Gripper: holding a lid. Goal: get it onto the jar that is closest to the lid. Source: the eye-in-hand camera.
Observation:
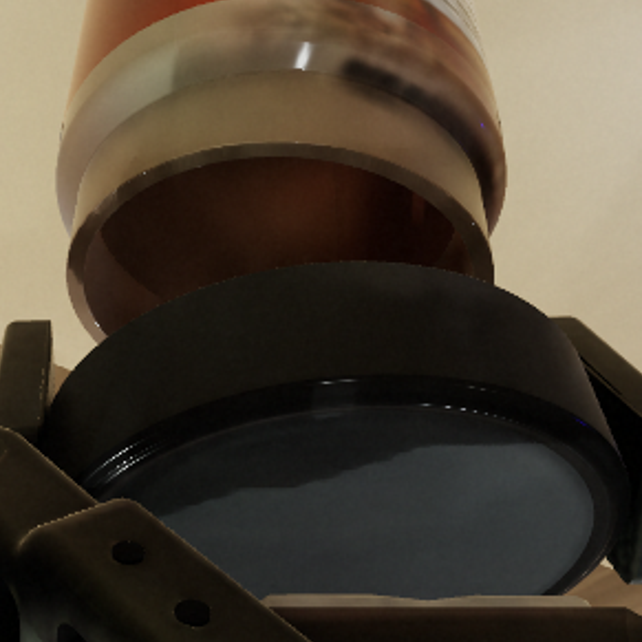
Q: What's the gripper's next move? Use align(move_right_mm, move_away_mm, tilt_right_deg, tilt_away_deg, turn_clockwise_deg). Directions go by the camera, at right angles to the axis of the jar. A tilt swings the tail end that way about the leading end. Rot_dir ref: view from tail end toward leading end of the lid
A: align(-4.7, 0.4, -8, 2, 0)
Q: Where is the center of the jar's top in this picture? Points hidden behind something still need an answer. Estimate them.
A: x=271, y=295
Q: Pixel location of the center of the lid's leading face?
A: x=306, y=442
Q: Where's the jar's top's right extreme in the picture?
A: x=495, y=295
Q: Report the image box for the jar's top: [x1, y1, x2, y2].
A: [68, 141, 494, 410]
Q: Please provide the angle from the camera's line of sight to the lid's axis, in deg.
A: 57°
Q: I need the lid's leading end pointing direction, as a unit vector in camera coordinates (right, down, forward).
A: [0.00, -0.71, 0.71]
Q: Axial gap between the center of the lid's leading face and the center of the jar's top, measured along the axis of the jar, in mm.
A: 26.8 mm
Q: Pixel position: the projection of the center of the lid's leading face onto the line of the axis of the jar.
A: x=271, y=442
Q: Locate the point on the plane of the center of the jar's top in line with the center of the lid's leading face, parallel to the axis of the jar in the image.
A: x=302, y=293
